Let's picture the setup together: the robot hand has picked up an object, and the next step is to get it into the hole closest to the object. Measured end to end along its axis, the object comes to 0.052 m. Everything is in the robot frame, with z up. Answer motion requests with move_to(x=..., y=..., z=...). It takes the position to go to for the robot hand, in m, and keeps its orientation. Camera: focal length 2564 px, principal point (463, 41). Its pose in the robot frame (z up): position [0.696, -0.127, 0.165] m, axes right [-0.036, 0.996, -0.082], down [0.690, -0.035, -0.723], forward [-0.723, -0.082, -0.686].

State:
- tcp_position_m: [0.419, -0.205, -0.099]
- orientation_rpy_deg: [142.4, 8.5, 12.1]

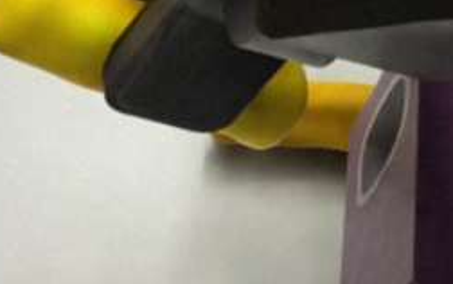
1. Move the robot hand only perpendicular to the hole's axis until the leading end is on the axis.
move_to(x=0.421, y=-0.203, z=-0.096)
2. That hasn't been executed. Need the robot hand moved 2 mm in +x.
move_to(x=0.421, y=-0.205, z=-0.099)
